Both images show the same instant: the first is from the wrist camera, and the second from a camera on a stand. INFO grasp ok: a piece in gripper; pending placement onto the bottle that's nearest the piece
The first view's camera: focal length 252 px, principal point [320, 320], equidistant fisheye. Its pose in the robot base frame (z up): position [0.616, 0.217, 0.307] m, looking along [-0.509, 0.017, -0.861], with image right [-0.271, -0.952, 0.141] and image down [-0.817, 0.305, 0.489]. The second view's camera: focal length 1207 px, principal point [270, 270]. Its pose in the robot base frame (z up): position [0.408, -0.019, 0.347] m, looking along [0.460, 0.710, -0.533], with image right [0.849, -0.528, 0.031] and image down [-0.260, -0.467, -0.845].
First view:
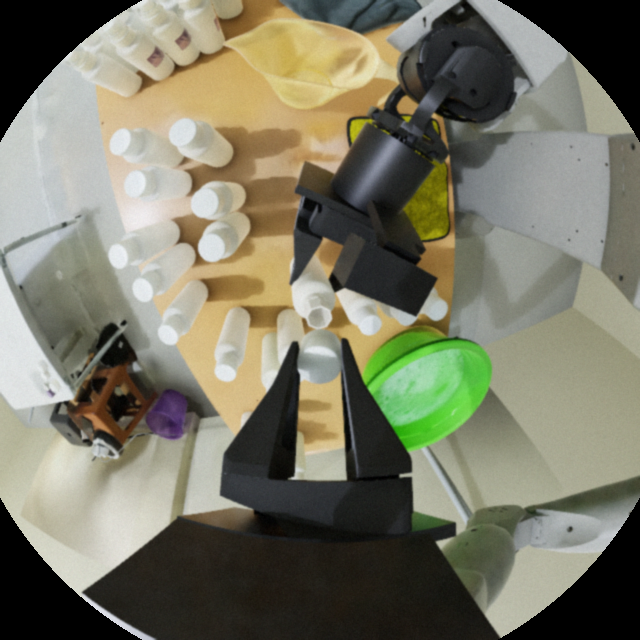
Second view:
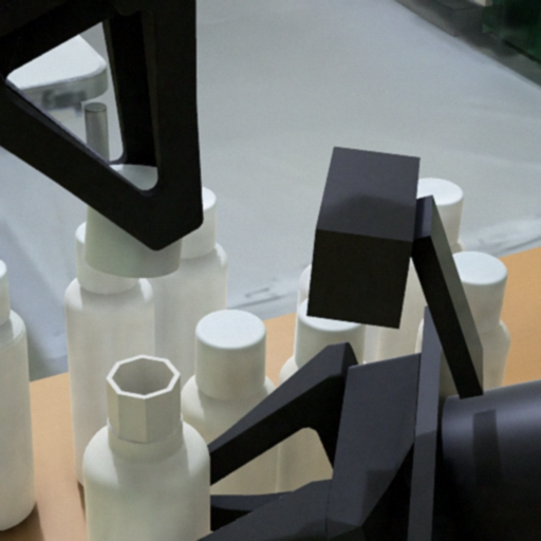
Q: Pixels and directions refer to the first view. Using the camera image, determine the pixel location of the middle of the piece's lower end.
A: [320, 347]
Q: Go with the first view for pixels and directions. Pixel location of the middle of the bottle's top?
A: [319, 317]
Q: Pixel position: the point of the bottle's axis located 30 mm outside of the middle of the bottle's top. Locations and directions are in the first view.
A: [325, 340]
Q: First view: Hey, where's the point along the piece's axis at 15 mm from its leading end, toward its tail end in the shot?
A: [319, 359]
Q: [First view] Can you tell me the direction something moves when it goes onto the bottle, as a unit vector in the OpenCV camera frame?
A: [-0.14, -0.49, 0.86]
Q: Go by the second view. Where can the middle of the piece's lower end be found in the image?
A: [131, 261]
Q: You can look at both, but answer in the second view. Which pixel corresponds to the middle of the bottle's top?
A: [143, 376]
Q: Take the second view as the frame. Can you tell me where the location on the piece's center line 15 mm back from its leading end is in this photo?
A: [136, 206]
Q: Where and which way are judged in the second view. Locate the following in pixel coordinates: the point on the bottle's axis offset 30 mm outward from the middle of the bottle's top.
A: [140, 284]
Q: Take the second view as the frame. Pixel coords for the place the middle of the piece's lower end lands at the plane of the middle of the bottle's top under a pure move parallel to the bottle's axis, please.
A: [135, 368]
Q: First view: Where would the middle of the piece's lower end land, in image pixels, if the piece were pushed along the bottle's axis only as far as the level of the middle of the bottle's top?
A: [313, 319]
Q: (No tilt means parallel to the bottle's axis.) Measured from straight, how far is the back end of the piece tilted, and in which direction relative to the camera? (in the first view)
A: 10°, toward the camera
